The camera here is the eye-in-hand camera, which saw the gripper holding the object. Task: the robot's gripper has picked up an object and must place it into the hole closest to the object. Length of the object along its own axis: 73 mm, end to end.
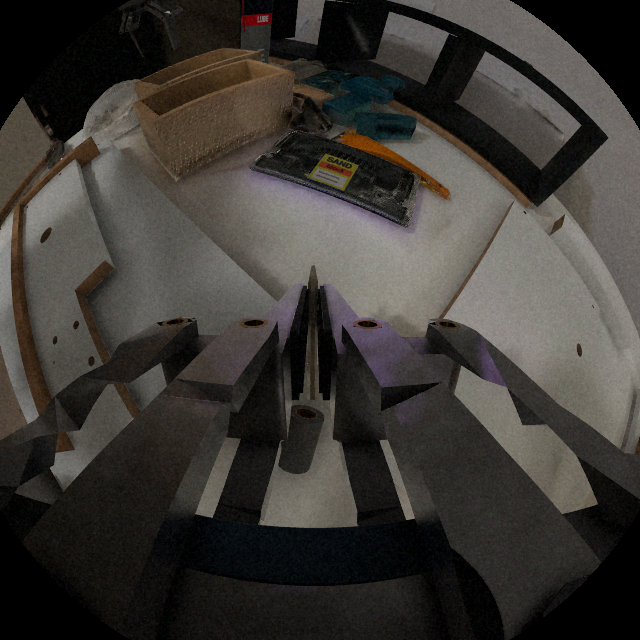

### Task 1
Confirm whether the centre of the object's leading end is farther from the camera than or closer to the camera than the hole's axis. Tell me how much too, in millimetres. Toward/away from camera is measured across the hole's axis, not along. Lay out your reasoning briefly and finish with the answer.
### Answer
Leading end at (312, 398), hole at (306, 413)
Gap along the axis ≈ 10.7 mm
Pushed straight in, it lands at (308, 414)
Its miss has a component of 0.5 px closer to the camera
Scale that way ≈ 0.75 px/mm
Offset = 0.5 / 0.75 = 0.7 mm
Final answer: Closer, 0.7 mm
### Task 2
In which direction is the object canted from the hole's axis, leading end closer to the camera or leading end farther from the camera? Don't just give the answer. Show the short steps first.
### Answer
If it were straight, the object would be seen about 68° from end-on
It's seen about 66° from end-on
Its back end leans 68 - 66 = 2° closer to the camera, so its leading end points farther from the camera
Final answer: Farther
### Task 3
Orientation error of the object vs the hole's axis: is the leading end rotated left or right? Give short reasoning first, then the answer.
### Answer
Leading end at (312, 398)
50 mm back along its center line: (312, 309)
If it were straight, that would be at (334, 311)
The difference has a component of 21.1 px left
At about 1.9 px/mm, that's 21.1 / 1.9 = 11.1 mm
Its back end leans asin(11.1 / 50) = 13° that way, so its leading end points right
Final answer: Right
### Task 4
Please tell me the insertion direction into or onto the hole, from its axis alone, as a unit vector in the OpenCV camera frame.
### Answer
[-0.23, 0.97, 0.09]
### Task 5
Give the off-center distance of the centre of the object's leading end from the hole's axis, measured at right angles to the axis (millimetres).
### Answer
1.4 mm
